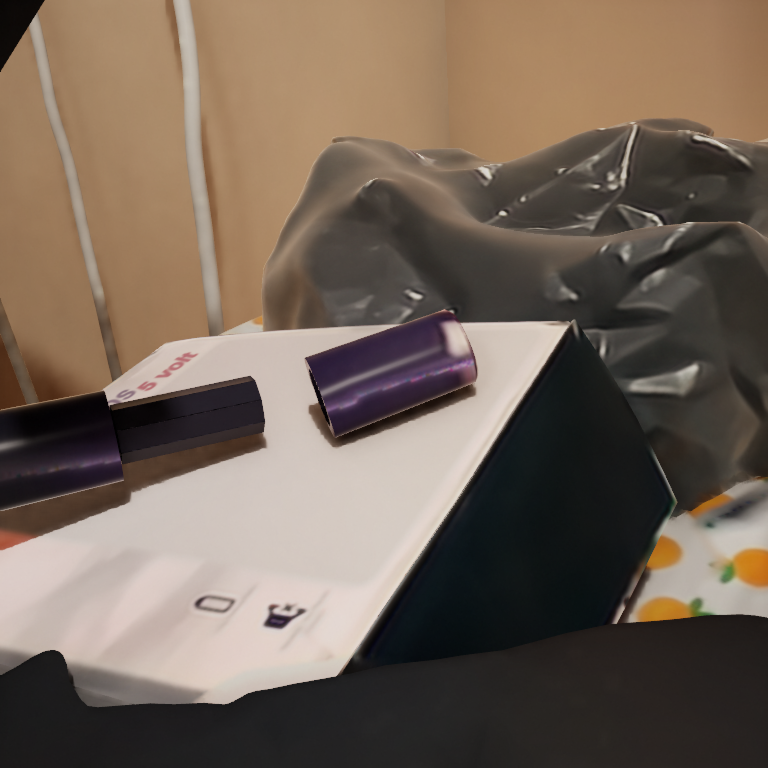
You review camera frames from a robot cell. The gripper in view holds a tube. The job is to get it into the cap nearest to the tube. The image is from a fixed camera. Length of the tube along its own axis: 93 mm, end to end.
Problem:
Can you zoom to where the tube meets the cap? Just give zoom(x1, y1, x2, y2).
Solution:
zoom(70, 260, 400, 590)
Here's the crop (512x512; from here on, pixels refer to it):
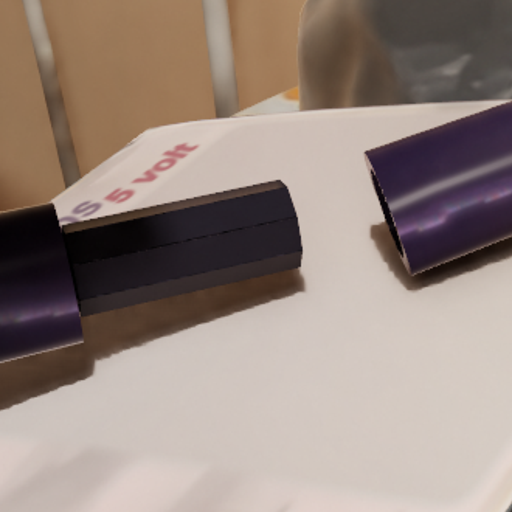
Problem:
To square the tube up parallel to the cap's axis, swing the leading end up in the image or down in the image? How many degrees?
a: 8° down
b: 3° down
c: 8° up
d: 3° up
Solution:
c
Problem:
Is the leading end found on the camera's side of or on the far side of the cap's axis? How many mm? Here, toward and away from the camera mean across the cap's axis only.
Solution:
Can't tell exactly from this view: probably between 0.0 mm and 13.0 mm to the far side. A closer look or another angle would help.
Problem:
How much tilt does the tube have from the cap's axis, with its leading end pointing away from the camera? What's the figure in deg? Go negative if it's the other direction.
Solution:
10
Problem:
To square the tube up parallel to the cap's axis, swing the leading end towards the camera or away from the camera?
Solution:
Towards
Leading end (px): [290, 223]
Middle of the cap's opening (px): [387, 213]
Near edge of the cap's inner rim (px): [391, 212]
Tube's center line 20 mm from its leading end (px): [160, 251]
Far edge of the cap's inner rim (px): [383, 214]
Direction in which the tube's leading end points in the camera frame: [0.93, -0.20, 0.30]
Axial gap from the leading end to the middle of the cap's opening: 14.2 mm
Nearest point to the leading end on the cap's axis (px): [298, 245]
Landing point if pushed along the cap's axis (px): [377, 191]
